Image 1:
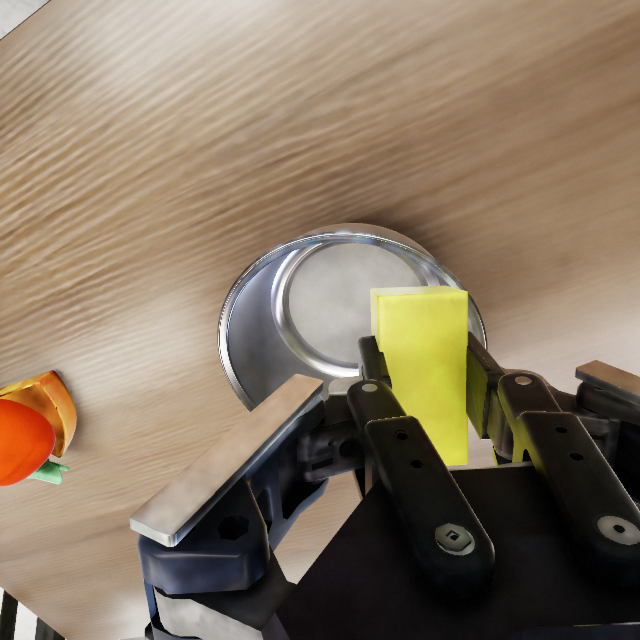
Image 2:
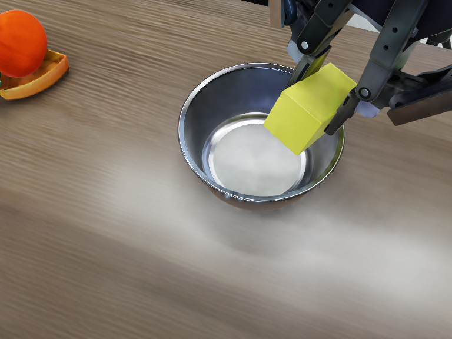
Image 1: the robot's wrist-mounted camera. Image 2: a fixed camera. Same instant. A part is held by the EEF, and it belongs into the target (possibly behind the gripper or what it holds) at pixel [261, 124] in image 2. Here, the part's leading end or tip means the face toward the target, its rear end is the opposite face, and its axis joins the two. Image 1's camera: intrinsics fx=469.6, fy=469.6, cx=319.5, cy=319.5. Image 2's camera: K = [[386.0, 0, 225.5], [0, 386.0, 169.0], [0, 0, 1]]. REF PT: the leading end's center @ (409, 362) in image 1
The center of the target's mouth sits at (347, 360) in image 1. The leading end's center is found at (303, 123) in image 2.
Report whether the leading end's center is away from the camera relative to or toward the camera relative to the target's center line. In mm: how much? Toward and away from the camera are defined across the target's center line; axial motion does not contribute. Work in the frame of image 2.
toward, 4.2 mm

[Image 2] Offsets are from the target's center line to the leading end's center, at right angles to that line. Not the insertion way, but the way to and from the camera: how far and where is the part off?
4.2 mm too close to the camera

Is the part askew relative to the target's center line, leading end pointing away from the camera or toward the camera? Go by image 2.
toward

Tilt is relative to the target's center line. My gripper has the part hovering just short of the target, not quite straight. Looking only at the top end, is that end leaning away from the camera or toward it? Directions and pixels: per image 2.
Away from the camera.

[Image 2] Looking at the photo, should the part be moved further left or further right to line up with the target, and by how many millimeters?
Further left, 27.9 mm

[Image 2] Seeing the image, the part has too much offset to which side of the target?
The right

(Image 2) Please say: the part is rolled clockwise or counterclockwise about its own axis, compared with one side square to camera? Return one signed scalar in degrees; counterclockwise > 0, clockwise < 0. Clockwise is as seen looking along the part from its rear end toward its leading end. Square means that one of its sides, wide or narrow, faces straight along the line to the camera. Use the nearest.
-11

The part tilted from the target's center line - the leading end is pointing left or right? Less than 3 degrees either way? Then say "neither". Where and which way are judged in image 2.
left

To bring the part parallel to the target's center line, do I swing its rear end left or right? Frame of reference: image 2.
left
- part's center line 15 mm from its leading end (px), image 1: (416, 372)
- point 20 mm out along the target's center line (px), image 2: (262, 107)
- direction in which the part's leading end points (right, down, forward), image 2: [-0.33, 0.59, 0.74]
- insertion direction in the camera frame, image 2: [0.02, 0.48, 0.88]
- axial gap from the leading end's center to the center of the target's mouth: 15.5 mm
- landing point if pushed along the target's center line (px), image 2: (299, 136)
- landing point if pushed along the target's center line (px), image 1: (408, 340)
